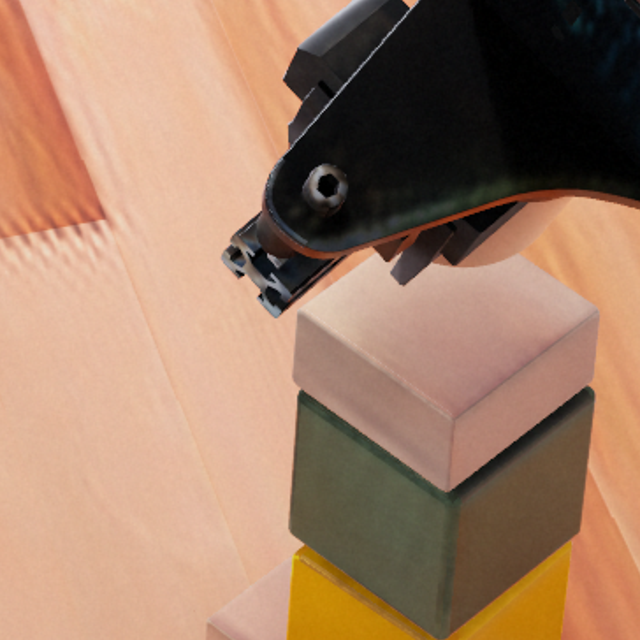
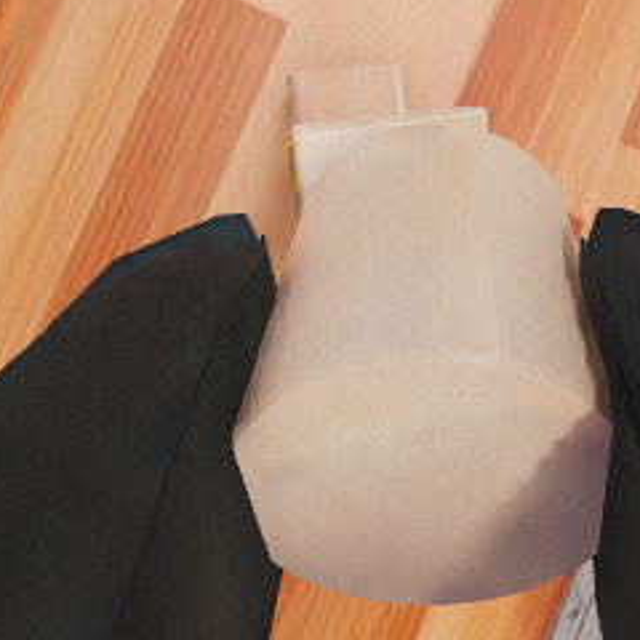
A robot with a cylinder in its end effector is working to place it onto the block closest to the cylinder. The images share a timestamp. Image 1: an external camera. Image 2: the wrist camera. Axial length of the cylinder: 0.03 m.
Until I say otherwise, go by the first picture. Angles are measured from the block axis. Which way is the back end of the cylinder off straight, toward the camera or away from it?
Toward the camera, by 28°.

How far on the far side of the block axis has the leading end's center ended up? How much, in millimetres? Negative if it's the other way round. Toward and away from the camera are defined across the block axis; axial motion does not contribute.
0

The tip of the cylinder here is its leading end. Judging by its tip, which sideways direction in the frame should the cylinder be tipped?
Right
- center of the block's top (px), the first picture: x=448, y=307
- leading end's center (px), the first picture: x=456, y=161
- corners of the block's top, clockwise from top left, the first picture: x=292, y=306, x=443, y=198, x=604, y=307, x=454, y=421
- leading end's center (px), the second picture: x=435, y=238
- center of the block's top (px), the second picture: x=402, y=212
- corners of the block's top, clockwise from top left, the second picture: x=288, y=124, x=488, y=105, x=506, y=292, x=311, y=324
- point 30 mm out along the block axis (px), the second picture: x=444, y=248
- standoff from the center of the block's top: 27 mm
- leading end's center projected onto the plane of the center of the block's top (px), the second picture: x=400, y=208
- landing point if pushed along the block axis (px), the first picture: x=444, y=305

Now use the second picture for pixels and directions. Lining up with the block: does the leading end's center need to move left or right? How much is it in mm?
0 mm
